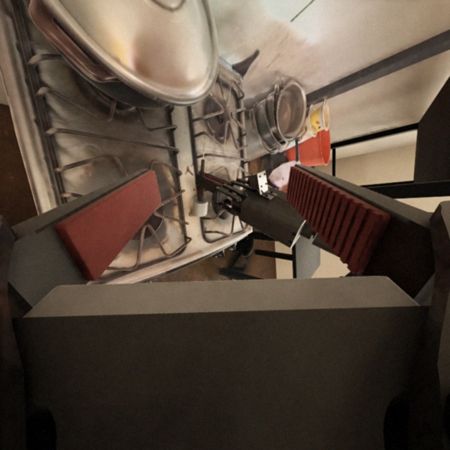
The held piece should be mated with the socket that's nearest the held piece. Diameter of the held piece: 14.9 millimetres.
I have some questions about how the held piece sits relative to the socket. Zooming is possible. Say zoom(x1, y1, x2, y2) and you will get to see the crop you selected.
zoom(160, 140, 260, 240)
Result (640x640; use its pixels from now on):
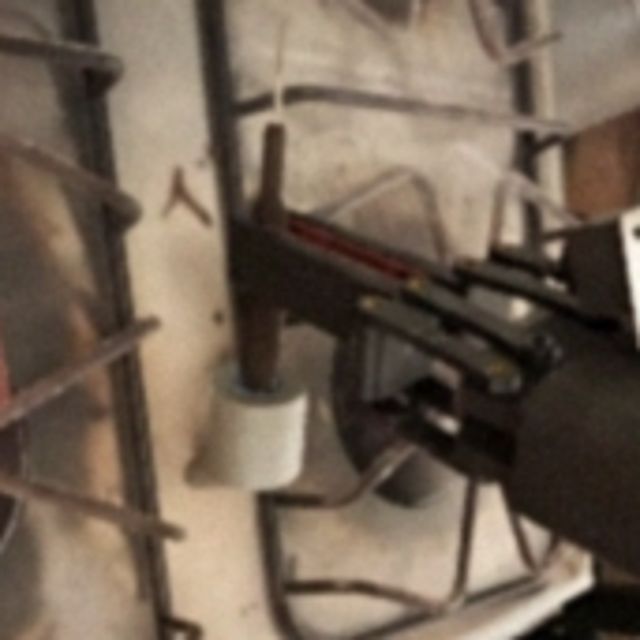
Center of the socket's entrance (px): (258, 382)
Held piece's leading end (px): (258, 385)
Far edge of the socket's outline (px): (259, 371)
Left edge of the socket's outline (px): (235, 380)
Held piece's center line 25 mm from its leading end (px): (262, 324)
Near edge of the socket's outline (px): (258, 394)
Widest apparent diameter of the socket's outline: 46 px
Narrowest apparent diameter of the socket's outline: 23 px
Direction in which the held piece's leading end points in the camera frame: [-0.15, 0.78, 0.61]
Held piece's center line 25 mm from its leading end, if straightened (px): (261, 323)
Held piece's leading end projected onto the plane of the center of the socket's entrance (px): (258, 386)
